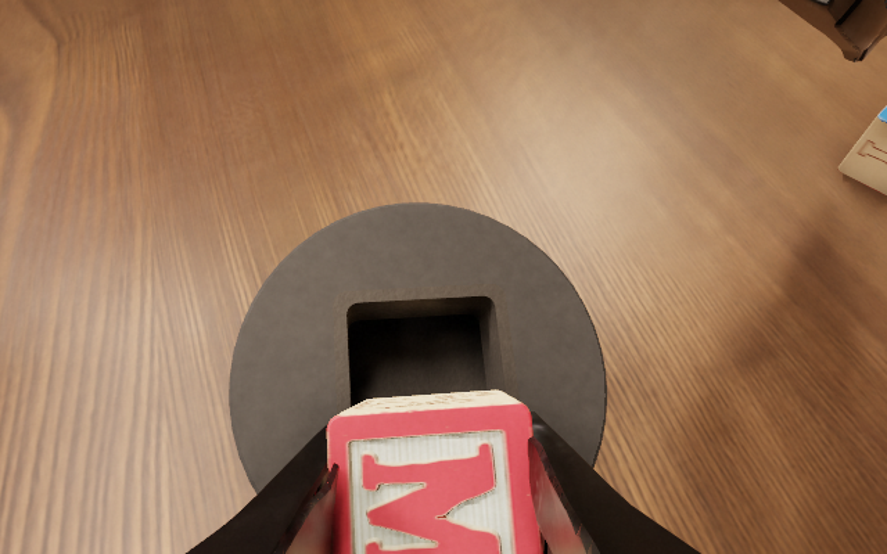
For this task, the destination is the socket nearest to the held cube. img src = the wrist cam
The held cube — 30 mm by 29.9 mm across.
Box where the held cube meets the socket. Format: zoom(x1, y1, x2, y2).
zoom(180, 94, 640, 554)
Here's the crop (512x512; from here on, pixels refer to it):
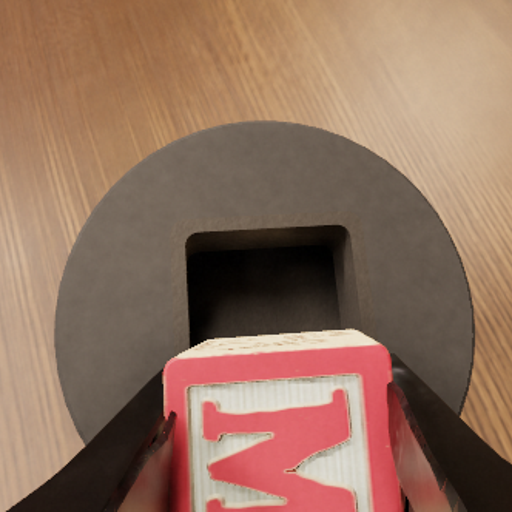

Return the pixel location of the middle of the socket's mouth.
[275, 311]

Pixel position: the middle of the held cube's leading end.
[286, 420]

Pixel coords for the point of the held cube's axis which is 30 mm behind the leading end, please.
[283, 468]

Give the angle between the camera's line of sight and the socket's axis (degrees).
10 deg

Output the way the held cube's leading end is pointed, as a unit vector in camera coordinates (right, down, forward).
[0.00, 0.15, 0.99]

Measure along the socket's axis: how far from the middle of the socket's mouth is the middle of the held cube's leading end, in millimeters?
Can't tell exactly when looking along the axis: probably 1 to 14 mm. A look from the side would help.

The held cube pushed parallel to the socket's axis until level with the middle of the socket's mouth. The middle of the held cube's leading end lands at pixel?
[279, 418]

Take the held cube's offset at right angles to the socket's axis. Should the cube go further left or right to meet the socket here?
left

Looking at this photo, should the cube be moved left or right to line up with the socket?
It should be moved left.

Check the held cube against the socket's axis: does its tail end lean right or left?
Left

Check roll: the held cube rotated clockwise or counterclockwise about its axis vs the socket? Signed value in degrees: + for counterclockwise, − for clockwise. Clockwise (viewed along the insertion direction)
-1

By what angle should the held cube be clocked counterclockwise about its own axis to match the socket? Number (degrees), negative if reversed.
1

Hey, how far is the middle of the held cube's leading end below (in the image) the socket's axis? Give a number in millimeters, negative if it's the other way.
20.6

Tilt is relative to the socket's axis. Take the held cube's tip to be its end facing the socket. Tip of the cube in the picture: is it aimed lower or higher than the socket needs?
higher
